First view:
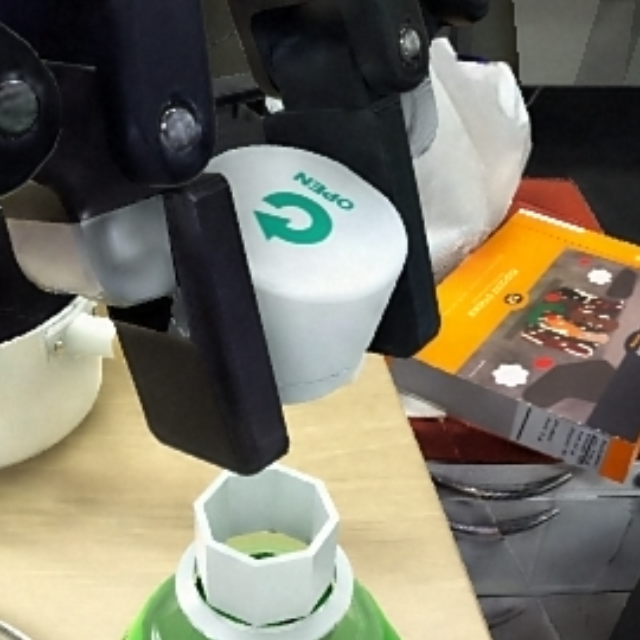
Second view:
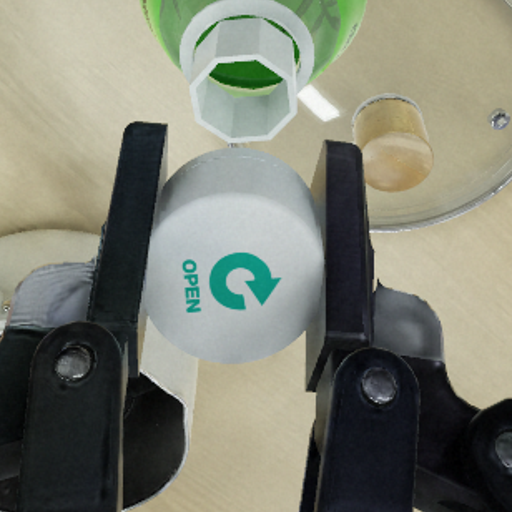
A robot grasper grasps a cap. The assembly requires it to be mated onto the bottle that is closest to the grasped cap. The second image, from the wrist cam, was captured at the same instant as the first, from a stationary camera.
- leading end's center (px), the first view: (263, 322)
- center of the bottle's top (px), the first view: (265, 511)
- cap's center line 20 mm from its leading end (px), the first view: (299, 217)
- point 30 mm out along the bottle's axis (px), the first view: (268, 373)
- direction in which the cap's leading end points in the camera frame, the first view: [-0.21, 0.77, 0.60]
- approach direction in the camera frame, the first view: [0.00, 0.91, 0.42]
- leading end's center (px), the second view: (235, 224)
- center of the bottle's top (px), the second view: (243, 100)
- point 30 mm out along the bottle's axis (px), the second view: (235, 188)
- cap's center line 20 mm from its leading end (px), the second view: (233, 279)
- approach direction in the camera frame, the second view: [0.01, -0.50, 0.87]
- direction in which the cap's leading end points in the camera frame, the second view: [-0.04, -0.22, 0.97]
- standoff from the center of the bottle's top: 39.1 mm
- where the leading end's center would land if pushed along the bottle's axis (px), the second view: (245, 103)
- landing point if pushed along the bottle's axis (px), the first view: (260, 510)
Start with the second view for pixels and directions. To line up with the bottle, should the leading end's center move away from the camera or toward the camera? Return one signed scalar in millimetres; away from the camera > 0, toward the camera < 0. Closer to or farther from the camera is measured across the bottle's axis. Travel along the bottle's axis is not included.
-0.7
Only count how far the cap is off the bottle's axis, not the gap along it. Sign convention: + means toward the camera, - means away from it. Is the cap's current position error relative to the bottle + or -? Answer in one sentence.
The error is -.
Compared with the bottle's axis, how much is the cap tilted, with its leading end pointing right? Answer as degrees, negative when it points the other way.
-1
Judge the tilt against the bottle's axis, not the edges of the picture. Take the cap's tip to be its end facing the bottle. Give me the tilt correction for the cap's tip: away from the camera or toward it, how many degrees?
Toward the camera, 17°
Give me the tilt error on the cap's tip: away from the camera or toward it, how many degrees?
Away from the camera, 17°
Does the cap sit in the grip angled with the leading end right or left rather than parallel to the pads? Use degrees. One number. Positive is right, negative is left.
0
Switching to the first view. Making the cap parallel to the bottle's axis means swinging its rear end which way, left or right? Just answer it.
left
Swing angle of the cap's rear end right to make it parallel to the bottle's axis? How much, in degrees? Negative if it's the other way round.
-12
